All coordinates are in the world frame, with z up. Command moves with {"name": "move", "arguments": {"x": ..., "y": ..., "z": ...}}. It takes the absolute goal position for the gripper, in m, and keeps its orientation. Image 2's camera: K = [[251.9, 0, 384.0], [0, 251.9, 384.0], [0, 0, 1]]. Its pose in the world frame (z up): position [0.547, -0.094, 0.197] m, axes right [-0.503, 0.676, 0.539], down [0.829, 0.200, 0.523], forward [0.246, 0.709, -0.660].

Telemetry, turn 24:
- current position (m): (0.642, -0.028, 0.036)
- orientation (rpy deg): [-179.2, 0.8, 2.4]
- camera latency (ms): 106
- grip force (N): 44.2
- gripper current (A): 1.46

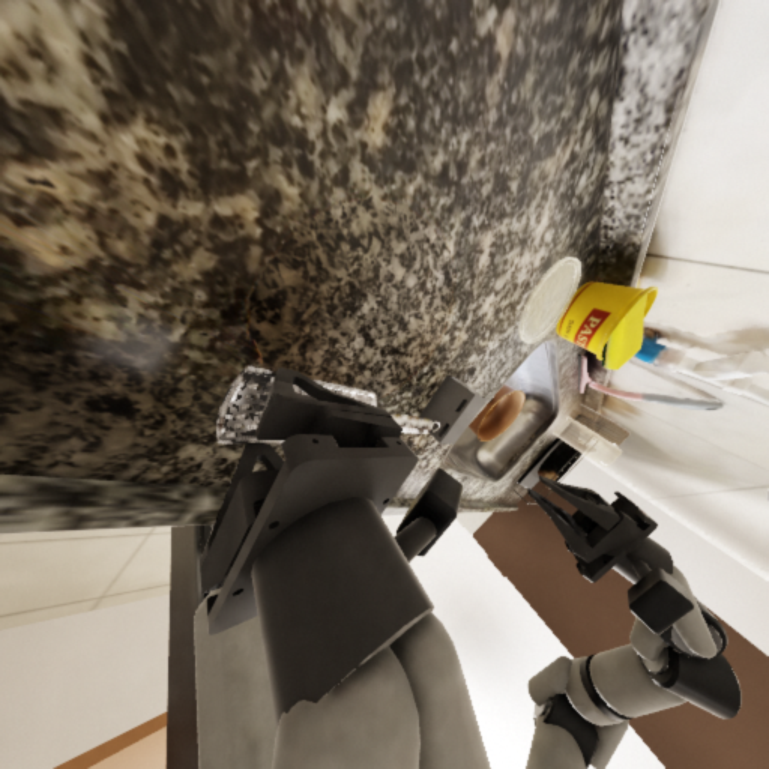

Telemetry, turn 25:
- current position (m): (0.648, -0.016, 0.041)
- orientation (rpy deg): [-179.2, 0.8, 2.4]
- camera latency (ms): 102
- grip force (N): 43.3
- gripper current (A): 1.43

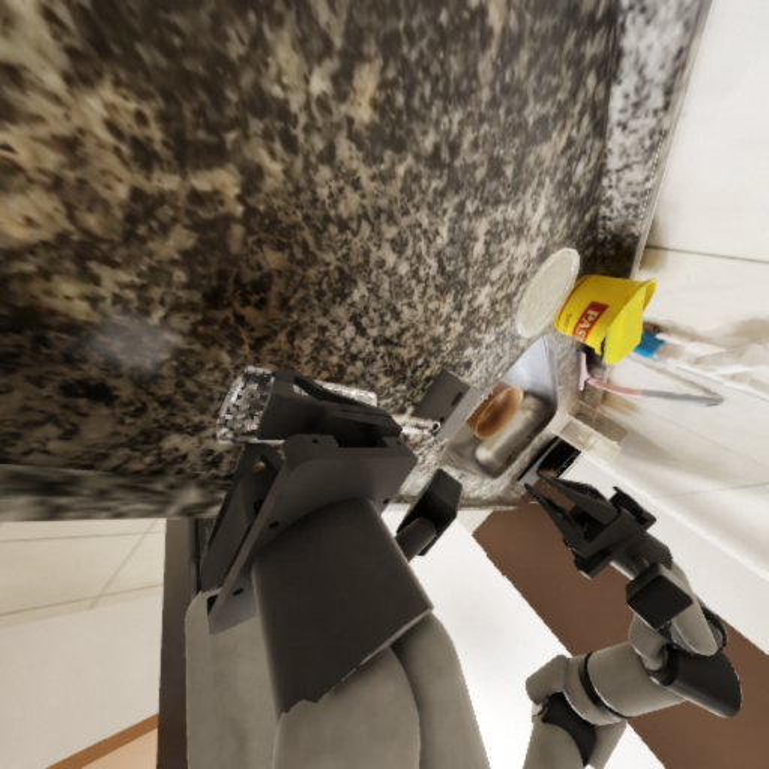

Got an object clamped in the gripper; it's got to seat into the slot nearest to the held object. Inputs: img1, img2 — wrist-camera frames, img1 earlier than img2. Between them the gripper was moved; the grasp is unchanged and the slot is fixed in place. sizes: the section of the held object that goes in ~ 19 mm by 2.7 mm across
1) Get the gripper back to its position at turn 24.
{"name": "move", "arguments": {"x": 0.642, "y": -0.028, "z": 0.036}}
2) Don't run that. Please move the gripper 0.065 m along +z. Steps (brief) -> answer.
Now at (0.648, -0.016, 0.041)
Move by (0.000, 0.000, 0.065)
x: 0.648 + 0.000 = 0.648
y: -0.016 + 0.000 = -0.016
z: 0.041 + 0.065 = 0.106
Final answer: {"name": "move", "arguments": {"x": 0.648, "y": -0.016, "z": 0.106}}
